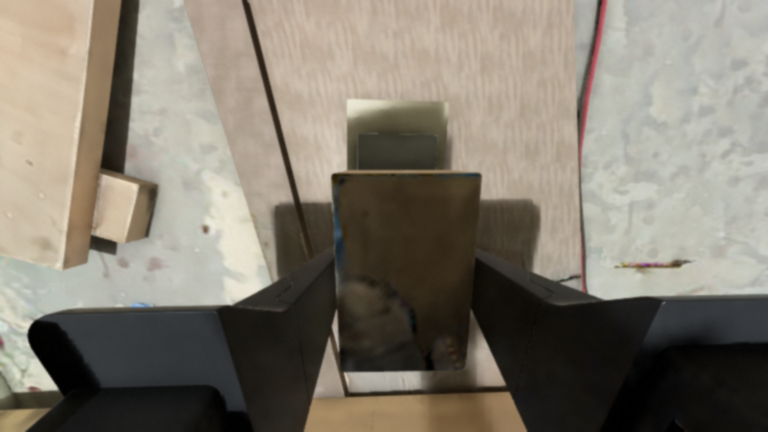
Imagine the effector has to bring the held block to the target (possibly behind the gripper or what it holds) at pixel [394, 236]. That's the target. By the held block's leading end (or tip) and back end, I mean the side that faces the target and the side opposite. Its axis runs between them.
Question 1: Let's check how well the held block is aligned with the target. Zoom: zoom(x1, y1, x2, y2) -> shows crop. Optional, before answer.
zoom(220, 10, 640, 430)
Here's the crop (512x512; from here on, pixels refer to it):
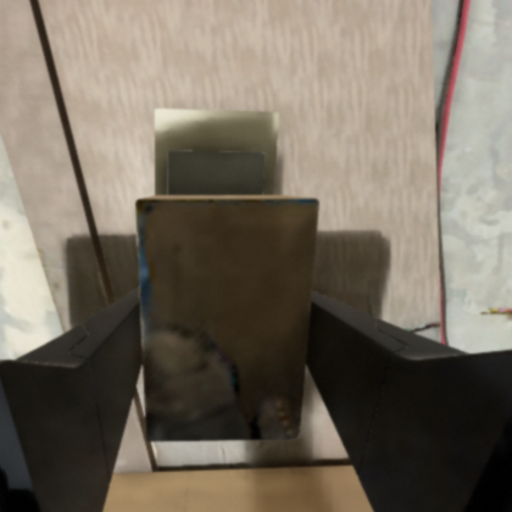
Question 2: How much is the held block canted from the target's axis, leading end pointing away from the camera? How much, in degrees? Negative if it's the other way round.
-0.9
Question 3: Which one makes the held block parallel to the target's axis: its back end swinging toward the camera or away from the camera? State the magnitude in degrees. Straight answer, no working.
Toward, 0.9°
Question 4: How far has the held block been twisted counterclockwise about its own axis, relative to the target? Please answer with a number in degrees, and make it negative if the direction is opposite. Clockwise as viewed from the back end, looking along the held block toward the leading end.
1.4
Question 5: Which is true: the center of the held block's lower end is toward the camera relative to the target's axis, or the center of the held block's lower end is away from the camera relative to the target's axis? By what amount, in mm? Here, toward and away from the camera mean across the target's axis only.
Away, 3.0 mm
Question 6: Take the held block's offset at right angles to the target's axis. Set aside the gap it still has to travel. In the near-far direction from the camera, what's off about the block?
It's too far from the camera.
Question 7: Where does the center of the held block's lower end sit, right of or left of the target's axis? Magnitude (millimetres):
Right, 0.4 mm
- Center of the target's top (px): x=212, y=275
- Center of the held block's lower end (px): x=216, y=289
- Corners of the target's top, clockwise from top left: x=166, y=148, x=267, y=151, x=251, y=383, x=166, y=382
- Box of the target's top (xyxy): [166, 148, 267, 383]
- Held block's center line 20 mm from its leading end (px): x=220, y=308
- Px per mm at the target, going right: 2.2
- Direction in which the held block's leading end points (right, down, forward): [-0.02, -0.21, 0.98]
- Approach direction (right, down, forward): [-0.01, -0.20, 0.98]
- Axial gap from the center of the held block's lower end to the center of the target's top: 11.3 mm
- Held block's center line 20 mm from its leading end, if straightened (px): x=220, y=307
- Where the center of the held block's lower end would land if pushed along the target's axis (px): x=214, y=281
